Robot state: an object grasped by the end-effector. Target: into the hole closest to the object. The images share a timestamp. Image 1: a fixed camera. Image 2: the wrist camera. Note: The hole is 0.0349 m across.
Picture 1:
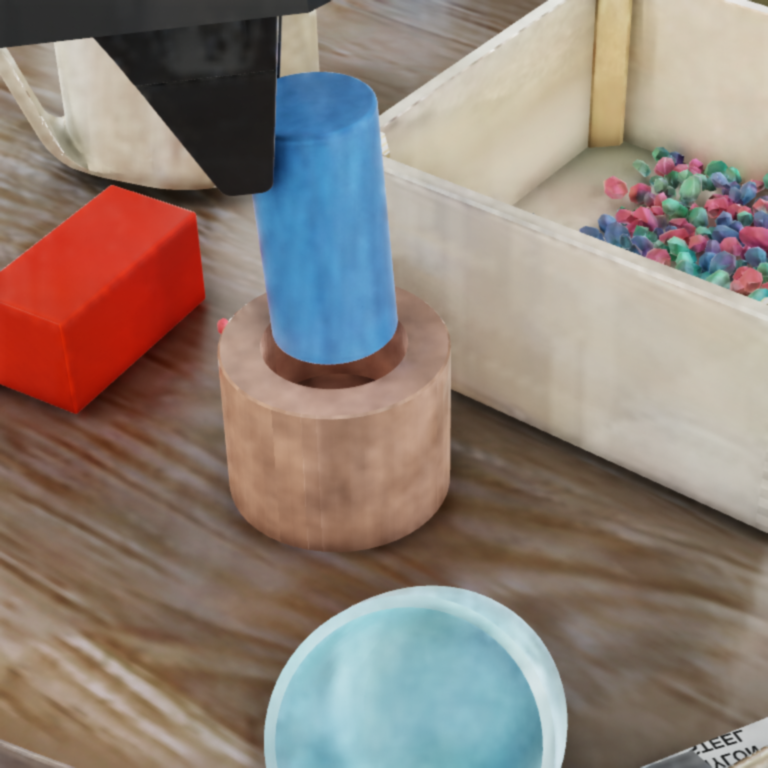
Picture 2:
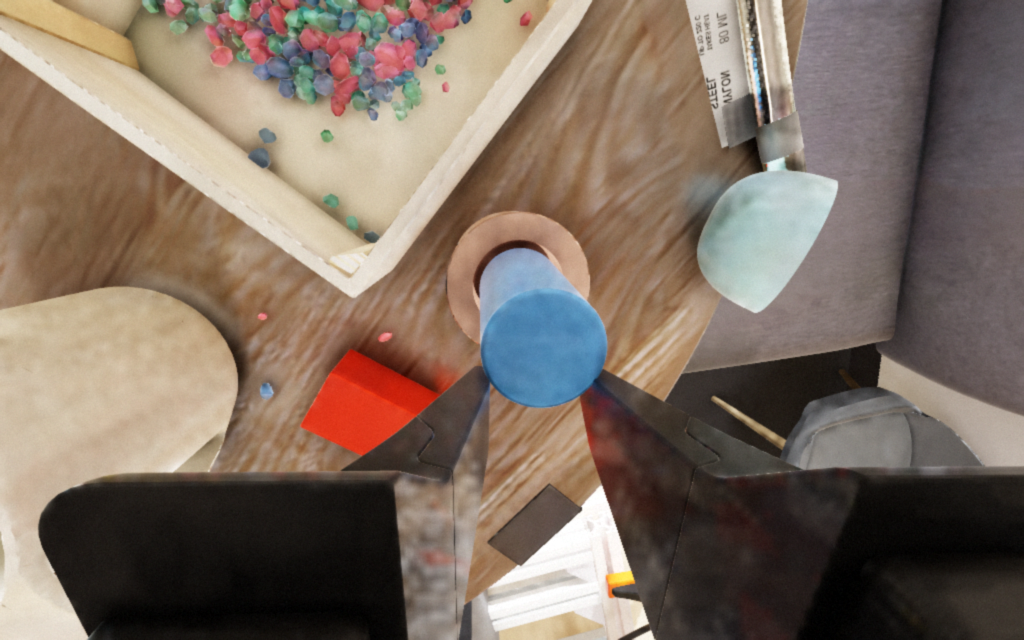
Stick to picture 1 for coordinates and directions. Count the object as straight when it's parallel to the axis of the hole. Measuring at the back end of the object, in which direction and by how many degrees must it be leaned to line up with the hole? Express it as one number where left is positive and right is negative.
-3°
